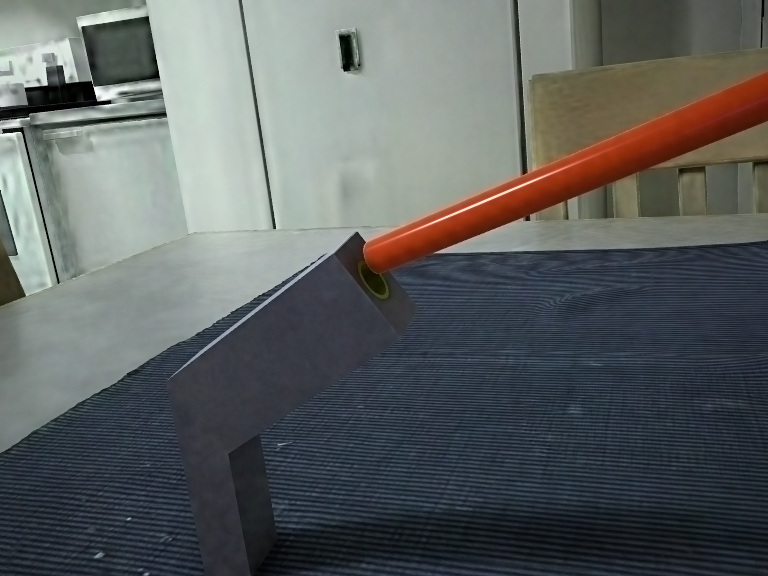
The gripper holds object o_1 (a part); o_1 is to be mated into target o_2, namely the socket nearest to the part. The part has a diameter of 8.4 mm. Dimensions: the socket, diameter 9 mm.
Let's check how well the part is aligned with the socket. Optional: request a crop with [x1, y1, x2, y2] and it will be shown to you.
[320, 160, 510, 350]
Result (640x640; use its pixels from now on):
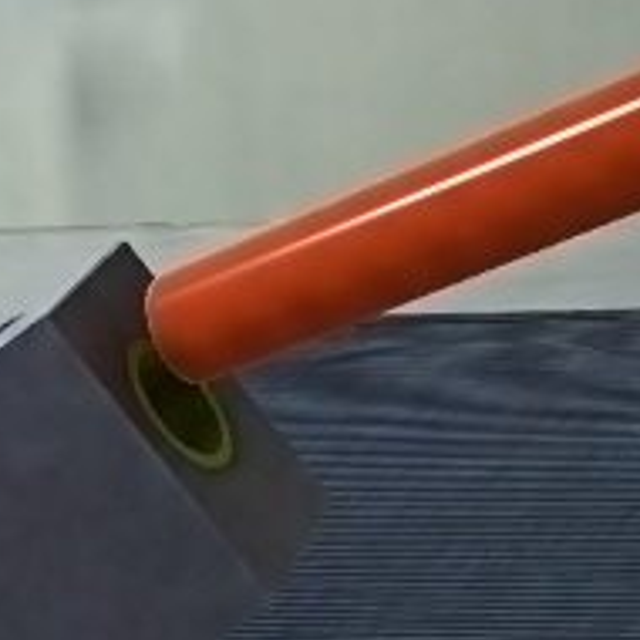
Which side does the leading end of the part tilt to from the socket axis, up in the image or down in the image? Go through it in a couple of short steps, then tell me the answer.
Leading end at (180, 329)
20 mm back along its center line: (417, 232)
If it were straight, that would be at (395, 170)
The difference has a component of 62.9 px down in the image
At about 14.74 px/mm, that's 62.9 / 14.74 = 4.3 mm
Its rear end leans asin(4.3 / 20) = 12° that way, so its leading end points up in the image
So: Up
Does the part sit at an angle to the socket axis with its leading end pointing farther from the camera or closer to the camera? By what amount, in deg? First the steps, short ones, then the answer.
If it were straight, the part would be seen about 66° from end-on
It's seen about 60° from end-on
Its rear end leans 66 - 60 = 6° closer to the camera, so its leading end points farther from the camera
So: 6 degrees farther
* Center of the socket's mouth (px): (180, 402)
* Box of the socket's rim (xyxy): [137, 350, 222, 455]
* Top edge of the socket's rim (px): (143, 352)
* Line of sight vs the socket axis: 65 degrees
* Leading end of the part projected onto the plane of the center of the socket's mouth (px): (142, 357)
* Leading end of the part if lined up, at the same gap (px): (217, 375)
